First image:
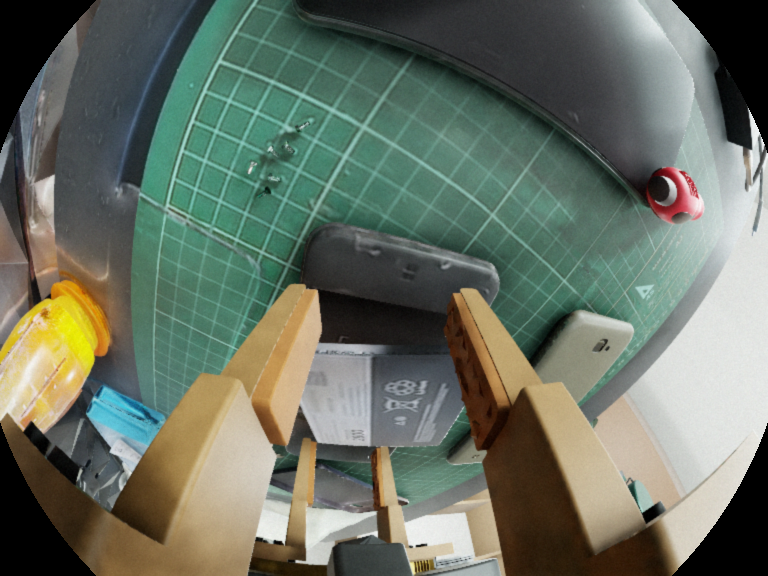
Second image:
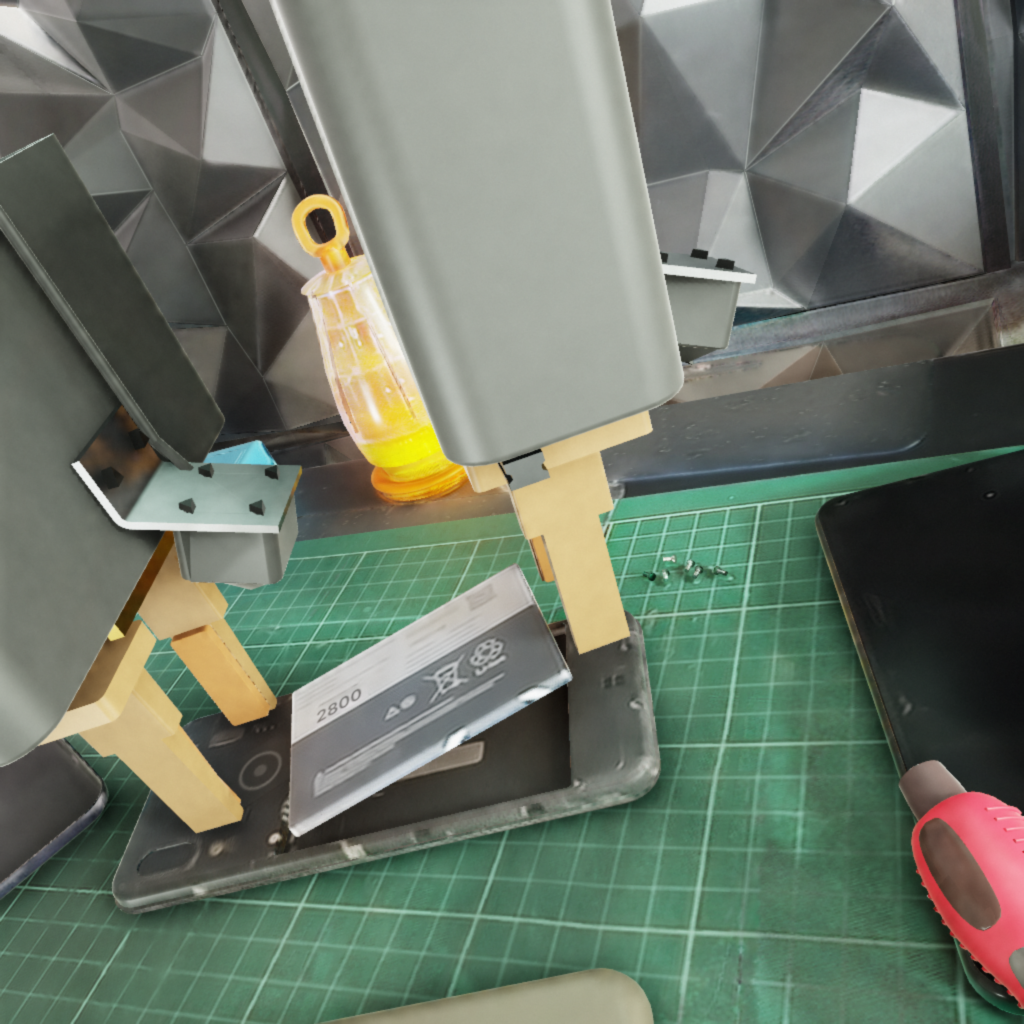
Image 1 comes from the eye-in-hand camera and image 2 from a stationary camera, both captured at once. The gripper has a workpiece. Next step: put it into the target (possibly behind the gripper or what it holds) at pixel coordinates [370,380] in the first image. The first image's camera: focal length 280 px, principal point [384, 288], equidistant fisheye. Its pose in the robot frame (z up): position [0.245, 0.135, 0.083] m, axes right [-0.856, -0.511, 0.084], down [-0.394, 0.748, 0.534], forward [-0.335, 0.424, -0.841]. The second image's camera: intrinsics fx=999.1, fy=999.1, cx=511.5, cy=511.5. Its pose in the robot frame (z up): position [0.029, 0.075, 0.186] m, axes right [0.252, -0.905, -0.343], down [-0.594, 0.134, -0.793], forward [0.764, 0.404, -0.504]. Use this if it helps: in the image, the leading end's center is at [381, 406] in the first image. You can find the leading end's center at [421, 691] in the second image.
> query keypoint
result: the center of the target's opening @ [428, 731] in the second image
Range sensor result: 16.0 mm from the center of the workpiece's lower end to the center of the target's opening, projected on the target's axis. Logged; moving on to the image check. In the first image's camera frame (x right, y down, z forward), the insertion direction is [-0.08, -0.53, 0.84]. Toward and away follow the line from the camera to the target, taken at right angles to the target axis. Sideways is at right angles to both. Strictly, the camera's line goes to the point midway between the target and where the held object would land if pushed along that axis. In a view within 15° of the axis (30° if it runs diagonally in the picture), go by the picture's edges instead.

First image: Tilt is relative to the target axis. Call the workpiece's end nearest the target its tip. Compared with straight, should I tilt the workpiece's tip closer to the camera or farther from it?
Farther from the camera.

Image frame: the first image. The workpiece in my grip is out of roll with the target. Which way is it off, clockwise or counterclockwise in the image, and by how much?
Counterclockwise, by 14°.

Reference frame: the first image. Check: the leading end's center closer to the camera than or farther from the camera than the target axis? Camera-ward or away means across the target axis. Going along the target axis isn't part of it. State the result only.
closer

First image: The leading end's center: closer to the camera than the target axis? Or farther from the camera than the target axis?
closer

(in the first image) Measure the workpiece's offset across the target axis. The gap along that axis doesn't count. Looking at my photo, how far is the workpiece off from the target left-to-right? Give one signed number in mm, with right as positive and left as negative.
+3.7 mm

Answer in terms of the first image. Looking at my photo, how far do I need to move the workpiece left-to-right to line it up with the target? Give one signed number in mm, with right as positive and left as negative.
-3.7 mm
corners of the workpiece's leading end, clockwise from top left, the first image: [278, 336], [492, 342], [438, 439], [318, 436]
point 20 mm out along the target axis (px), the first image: [372, 421]
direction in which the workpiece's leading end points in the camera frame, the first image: [0.01, -0.64, 0.77]
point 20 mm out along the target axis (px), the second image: [399, 679]
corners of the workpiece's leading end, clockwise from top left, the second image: [298, 701], [526, 568], [574, 680], [294, 840]
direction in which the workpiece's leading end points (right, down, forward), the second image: [0.48, 0.77, 0.43]
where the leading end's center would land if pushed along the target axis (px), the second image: [444, 733]
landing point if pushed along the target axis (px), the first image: [378, 374]

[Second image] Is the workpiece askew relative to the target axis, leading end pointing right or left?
right
